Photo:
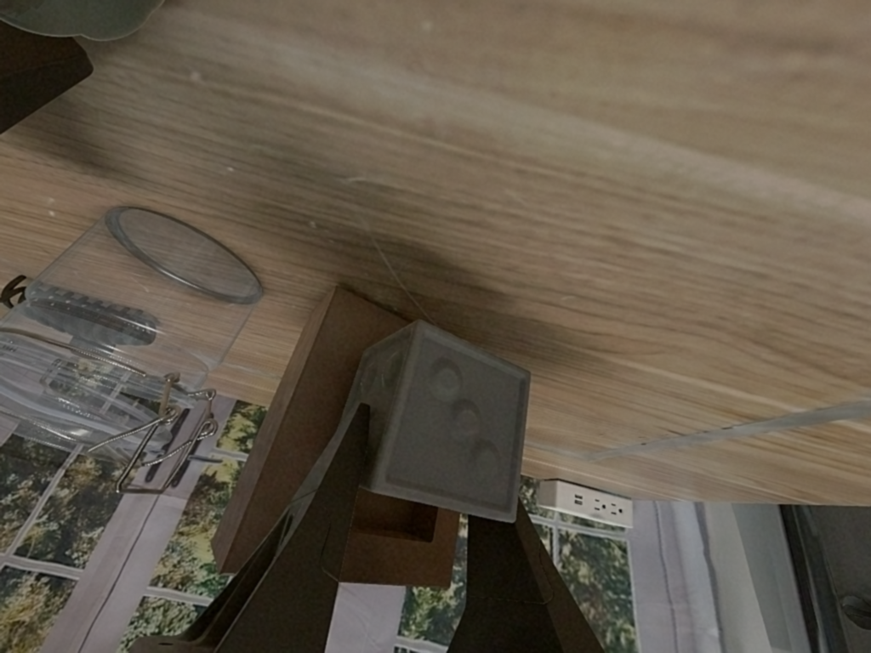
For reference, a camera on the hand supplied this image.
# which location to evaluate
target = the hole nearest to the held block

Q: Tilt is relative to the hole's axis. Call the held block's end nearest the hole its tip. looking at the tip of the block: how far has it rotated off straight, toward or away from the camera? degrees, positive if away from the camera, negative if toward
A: +5°

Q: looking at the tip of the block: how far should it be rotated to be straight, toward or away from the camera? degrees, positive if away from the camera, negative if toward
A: -5°

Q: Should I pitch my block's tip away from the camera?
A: No.

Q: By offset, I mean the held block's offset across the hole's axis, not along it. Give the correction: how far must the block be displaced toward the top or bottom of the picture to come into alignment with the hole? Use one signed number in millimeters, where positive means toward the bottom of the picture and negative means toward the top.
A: +22 mm

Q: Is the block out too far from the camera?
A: No

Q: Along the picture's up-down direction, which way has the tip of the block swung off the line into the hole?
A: Upward

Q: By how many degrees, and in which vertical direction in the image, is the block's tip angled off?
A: 2° up

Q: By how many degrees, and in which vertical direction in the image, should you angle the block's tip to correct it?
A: 2° down
